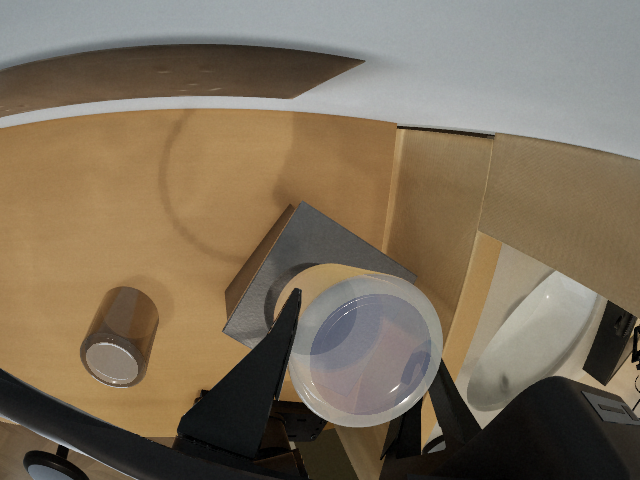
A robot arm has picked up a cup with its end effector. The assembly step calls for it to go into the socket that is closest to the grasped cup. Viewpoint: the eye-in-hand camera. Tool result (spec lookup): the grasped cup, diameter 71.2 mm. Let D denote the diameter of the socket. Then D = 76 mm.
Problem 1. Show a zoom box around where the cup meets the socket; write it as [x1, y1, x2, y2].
[220, 170, 430, 380]
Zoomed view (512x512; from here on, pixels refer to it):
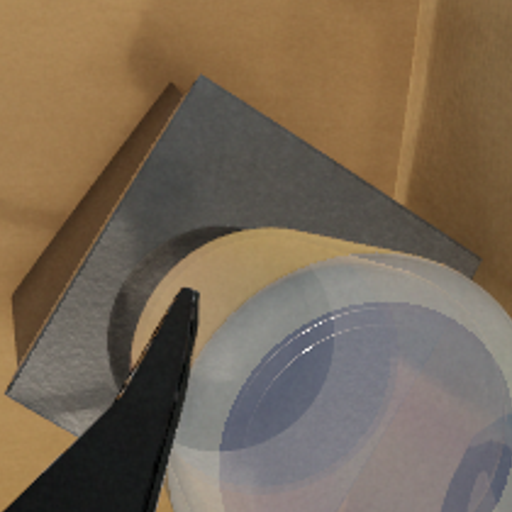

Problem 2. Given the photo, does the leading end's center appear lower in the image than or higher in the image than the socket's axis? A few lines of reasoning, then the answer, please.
Leading end at (269, 365), socket at (223, 341)
Gap along the axis ≈ 56.9 mm
Pushed straight in, it lands at (230, 333)
Its miss has a component of 7.7 px up in the image
Scale that way ≈ 2.99 px/mm
Offset = 7.7 / 2.99 = 2.6 mm
Answer: higher

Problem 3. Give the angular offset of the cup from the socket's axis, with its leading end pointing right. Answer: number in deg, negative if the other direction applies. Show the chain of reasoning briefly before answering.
Leading end at (269, 365)
50 mm back along its center line: (324, 413)
If it were straight, that would be at (327, 412)
The difference has a component of 3.2 px left
At about 4.89 px/mm, that's 3.2 / 4.89 = 0.7 mm
Its back end leans asin(0.7 / 50) = 1° that way, so its leading end points right
Answer: 1

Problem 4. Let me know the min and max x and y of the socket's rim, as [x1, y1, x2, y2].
[107, 225, 334, 451]

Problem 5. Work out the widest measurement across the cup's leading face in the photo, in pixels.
273 px

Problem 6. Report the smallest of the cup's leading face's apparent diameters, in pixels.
260 px

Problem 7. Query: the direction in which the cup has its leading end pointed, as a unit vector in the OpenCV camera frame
[-0.18, 0.06, 0.98]

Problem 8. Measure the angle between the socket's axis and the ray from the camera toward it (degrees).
13°
